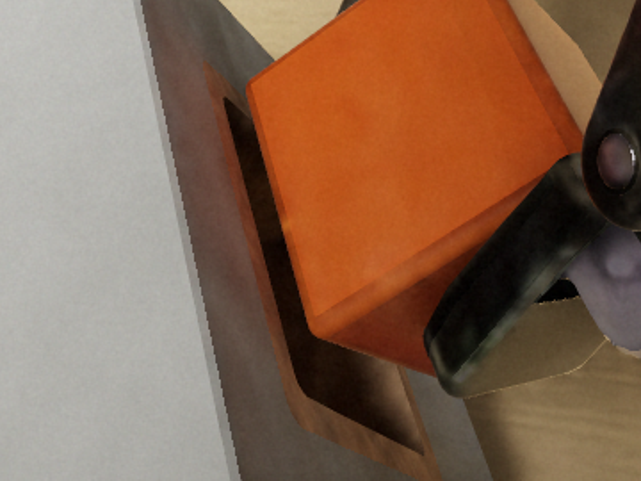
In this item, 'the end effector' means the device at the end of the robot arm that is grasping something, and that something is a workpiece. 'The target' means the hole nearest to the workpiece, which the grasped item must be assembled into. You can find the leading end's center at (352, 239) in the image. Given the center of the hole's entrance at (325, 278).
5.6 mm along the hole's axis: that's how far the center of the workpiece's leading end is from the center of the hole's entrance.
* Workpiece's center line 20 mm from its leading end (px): (466, 166)
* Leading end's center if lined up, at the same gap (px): (360, 260)
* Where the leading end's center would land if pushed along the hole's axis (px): (317, 256)

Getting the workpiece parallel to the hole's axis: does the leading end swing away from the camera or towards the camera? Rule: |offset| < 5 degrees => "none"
Towards

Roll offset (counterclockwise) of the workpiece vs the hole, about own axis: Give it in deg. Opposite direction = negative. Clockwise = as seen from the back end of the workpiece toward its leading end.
-1

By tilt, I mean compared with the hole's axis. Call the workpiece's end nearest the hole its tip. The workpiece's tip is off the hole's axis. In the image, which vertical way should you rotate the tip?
Up

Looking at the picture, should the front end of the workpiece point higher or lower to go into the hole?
higher

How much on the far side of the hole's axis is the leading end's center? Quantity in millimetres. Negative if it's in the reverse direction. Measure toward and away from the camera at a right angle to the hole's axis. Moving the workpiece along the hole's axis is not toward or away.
0.9

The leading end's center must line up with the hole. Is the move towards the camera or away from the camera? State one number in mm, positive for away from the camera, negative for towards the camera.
-0.9
